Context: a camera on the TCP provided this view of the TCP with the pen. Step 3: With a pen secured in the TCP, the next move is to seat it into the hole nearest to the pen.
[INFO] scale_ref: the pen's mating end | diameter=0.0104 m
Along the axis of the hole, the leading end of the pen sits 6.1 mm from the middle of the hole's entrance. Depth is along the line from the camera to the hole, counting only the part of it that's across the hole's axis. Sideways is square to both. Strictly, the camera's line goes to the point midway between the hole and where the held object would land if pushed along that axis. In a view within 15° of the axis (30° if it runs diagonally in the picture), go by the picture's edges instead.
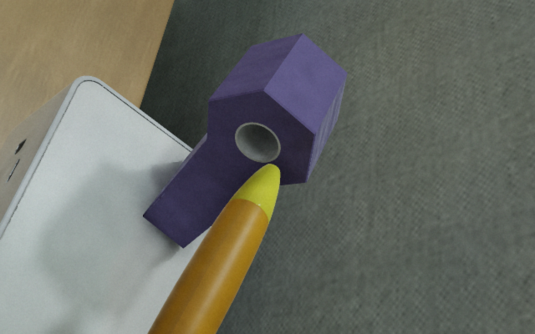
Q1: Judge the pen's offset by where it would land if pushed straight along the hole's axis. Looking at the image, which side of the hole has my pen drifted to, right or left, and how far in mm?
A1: Right, 6.7 mm

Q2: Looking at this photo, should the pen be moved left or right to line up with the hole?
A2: It should be moved left.

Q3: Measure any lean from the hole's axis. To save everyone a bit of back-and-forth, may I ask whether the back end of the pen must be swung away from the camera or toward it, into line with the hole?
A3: Toward

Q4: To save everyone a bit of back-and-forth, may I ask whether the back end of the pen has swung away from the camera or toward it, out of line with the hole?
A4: Away

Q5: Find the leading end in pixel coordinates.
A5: (272,169)

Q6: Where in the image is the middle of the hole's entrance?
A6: (257,142)

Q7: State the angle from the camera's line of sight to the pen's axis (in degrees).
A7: 49 degrees

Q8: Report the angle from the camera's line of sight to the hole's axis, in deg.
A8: 42 degrees

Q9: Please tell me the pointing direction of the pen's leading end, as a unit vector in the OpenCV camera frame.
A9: [0.37, -0.66, 0.65]

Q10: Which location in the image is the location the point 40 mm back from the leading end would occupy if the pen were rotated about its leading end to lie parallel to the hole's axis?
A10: (205,287)

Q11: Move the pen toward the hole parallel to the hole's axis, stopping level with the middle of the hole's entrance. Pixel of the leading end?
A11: (280,155)
